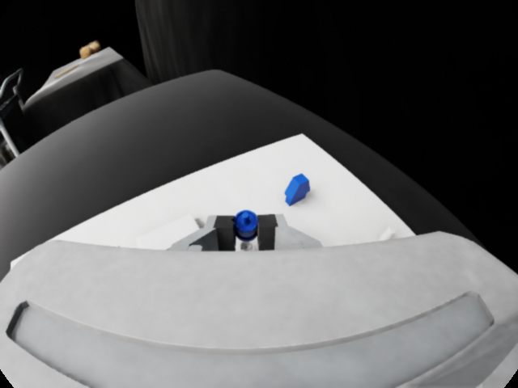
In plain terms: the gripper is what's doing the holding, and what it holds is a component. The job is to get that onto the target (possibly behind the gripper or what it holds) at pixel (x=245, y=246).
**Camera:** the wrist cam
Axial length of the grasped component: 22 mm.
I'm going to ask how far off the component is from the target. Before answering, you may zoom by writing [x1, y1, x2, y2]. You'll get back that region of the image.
[200, 180, 300, 280]
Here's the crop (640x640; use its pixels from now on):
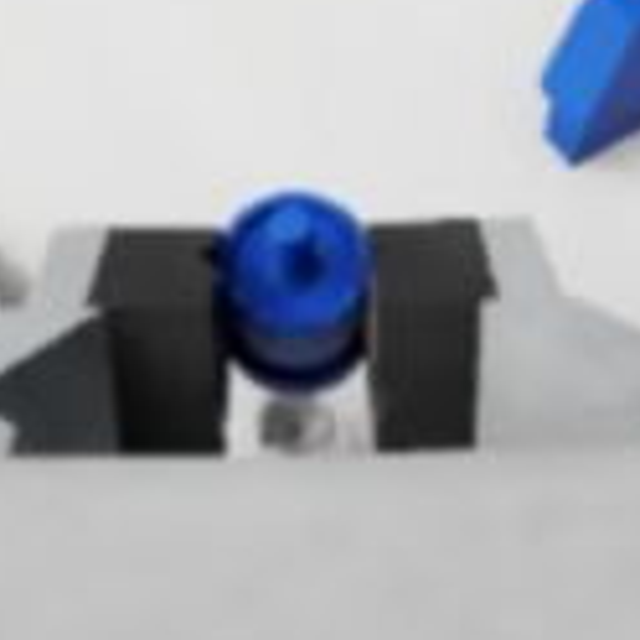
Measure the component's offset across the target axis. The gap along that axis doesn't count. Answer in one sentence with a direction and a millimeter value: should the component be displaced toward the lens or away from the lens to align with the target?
It should be displaced 2.3 mm toward the lens.
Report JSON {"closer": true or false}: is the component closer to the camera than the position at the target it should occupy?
{"closer": false}
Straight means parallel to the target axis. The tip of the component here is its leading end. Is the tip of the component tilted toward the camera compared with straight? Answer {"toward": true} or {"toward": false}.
{"toward": false}
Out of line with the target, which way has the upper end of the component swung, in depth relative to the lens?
Toward the lens
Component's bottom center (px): x=297, y=325
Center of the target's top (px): x=292, y=423
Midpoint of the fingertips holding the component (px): x=295, y=287
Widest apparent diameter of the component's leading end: 154 px
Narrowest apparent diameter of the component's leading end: 142 px
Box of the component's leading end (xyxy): [220, 255, 374, 398]
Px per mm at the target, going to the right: 9.8
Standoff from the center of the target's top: 15.7 mm
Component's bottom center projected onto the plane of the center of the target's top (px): x=298, y=403
